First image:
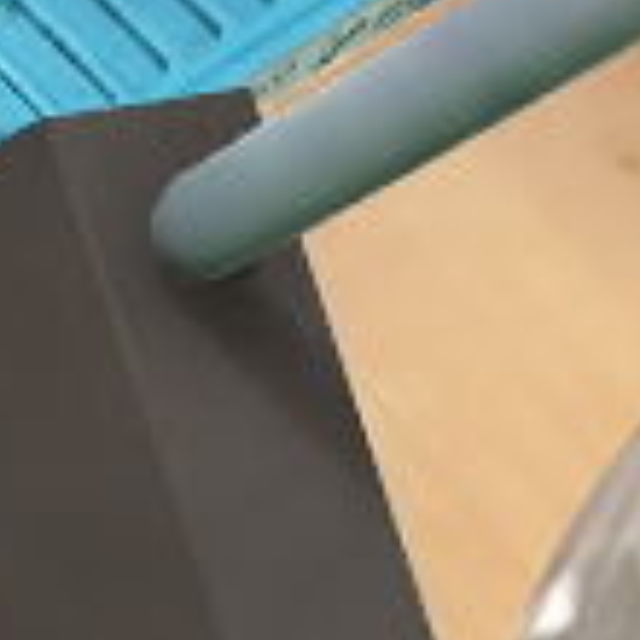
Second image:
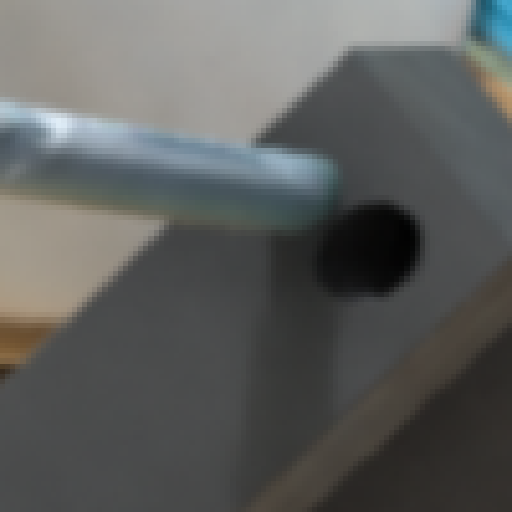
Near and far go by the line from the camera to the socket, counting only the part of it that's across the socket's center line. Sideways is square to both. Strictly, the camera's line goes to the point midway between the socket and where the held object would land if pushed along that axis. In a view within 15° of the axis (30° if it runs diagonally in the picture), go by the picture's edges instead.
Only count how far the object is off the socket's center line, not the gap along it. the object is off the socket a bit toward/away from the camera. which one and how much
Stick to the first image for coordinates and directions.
toward, 5.2 mm

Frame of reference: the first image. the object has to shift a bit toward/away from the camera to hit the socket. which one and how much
away, 5.2 mm

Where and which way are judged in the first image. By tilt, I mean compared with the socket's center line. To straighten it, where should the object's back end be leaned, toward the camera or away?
It should be leaned away from the camera.

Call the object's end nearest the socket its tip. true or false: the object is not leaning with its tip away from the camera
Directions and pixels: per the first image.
false

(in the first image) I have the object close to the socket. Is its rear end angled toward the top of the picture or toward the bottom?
Top

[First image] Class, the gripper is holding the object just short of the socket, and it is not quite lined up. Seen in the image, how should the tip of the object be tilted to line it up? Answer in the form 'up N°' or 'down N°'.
up 5°

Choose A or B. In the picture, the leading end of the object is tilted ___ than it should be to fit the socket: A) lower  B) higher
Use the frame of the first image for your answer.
A
